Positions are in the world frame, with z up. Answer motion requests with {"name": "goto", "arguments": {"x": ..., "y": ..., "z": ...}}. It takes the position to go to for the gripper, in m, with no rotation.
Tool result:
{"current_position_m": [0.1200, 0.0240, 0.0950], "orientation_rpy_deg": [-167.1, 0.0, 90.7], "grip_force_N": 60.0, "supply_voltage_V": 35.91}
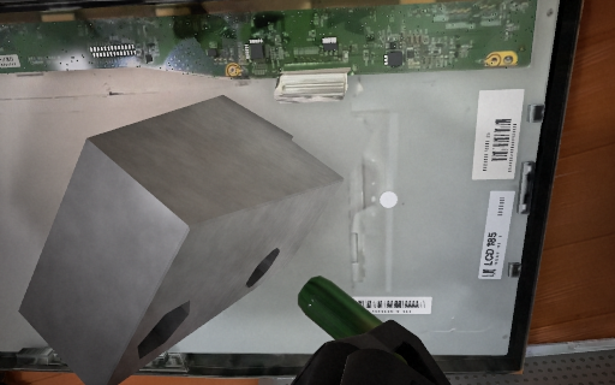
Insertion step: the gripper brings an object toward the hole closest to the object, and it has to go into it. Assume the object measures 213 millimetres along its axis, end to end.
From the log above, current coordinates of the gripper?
[0.1200, 0.0240, 0.0950]
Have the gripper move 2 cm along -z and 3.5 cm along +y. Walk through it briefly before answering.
Now at [0.1200, 0.0240, 0.0950]
Move by [0.0000, 0.0350, -0.0200]
x: 0.1200 + 0.0000 = 0.1200
y: 0.0240 + 0.0350 = 0.0590
z: 0.0950 - 0.0200 = 0.0750
=> {"name": "goto", "arguments": {"x": 0.1200, "y": 0.0590, "z": 0.0750}}
